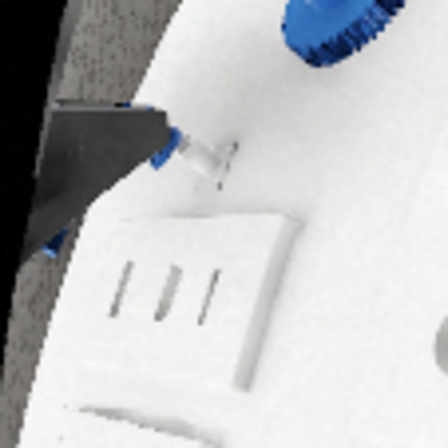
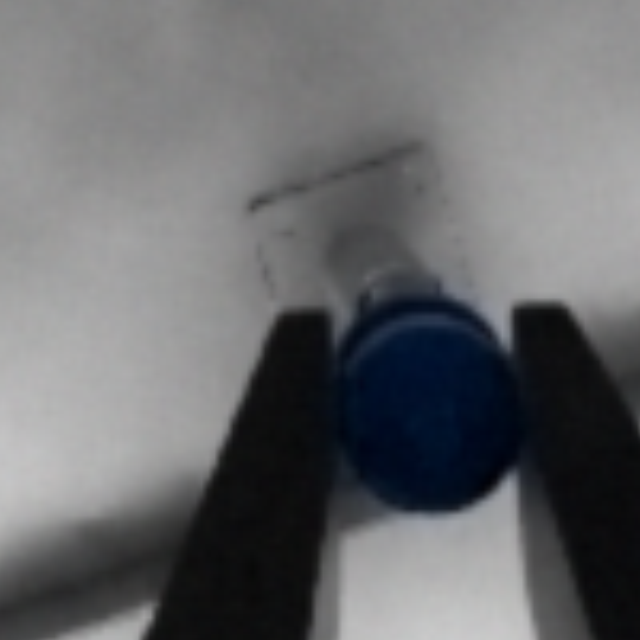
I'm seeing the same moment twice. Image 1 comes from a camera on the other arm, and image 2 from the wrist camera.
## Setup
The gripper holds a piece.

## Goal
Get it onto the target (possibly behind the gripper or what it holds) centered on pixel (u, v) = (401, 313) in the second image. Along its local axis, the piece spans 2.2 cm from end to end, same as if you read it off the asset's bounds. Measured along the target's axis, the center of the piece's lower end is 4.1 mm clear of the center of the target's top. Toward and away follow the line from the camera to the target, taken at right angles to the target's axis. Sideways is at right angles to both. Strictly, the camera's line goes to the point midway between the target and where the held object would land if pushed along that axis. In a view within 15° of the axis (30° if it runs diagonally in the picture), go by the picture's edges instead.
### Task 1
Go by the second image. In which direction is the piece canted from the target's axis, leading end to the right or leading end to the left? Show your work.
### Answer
Leading end at (419, 382)
20 mm back along its center line: (437, 435)
If it were straight, that would be at (483, 475)
The difference has a component of 44.8 px to the left
At about 14.11 px/mm, that's 44.8 / 14.11 = 3.2 mm
Its tail end leans asin(3.2 / 20) = 9° that way, so its leading end points to the right
Final answer: Right
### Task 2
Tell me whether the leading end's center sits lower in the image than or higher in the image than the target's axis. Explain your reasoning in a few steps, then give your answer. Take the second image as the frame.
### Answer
Leading end at (419, 382), target at (401, 313)
Gap along the axis ≈ 4.1 mm
Pushed straight on, it lands at (408, 366)
Its miss has a component of 53.8 px toward the bottom of the picture
Scale that way ≈ 11.85 px/mm
Offset = 53.8 / 11.85 = 4.5 mm
Final answer: Lower
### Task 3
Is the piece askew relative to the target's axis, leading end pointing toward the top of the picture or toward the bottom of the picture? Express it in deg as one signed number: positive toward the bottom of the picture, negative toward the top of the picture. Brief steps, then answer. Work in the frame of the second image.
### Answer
Leading end at (419, 382)
20 mm back along its center line: (437, 435)
If it were straight, that would be at (483, 475)
The difference has a component of 40.5 px toward the top of the picture
At about 14.08 px/mm, that's 40.5 / 14.08 = 2.9 mm
Its tail end leans asin(2.9 / 20) = 8° that way, so its leading end points toward the bottom of the picture
Final answer: 8
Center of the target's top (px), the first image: (183, 144)
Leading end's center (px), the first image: (168, 151)
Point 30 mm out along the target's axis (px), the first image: (120, 97)
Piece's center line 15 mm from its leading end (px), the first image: (138, 121)
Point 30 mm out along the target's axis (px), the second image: (498, 442)
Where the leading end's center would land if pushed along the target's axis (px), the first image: (177, 157)
